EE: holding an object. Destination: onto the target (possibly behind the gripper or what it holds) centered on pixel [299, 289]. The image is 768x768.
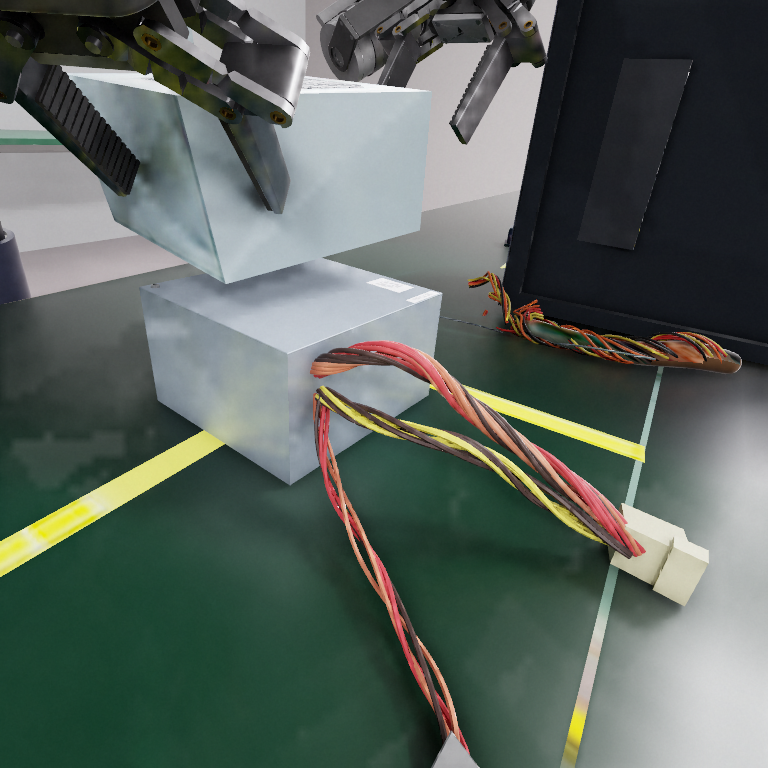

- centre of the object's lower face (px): (269, 225)
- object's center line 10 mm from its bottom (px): (267, 210)
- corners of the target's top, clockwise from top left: (137, 286), (305, 252), (443, 292), (287, 353)
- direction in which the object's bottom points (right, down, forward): [-0.05, 0.82, 0.57]
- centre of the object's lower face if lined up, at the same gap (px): (298, 236)
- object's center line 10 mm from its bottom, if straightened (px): (268, 210)
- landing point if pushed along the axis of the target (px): (270, 275)
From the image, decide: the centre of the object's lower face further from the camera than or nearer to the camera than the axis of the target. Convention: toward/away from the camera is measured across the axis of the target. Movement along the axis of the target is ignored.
further
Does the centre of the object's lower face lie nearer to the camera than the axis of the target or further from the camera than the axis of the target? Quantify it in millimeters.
further, 33 mm
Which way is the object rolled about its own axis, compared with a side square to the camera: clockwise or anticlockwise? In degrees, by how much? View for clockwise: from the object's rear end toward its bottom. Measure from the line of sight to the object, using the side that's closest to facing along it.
anticlockwise, 33°
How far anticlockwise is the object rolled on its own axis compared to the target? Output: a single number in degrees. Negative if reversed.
-6
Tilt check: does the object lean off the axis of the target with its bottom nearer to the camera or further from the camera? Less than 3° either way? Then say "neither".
further
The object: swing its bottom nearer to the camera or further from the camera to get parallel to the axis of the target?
nearer
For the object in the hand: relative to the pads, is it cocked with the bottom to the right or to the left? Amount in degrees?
0°
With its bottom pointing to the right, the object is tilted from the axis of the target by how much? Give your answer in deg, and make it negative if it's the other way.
+3
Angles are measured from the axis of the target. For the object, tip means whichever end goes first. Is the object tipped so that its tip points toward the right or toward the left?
Its tip points toward the right.
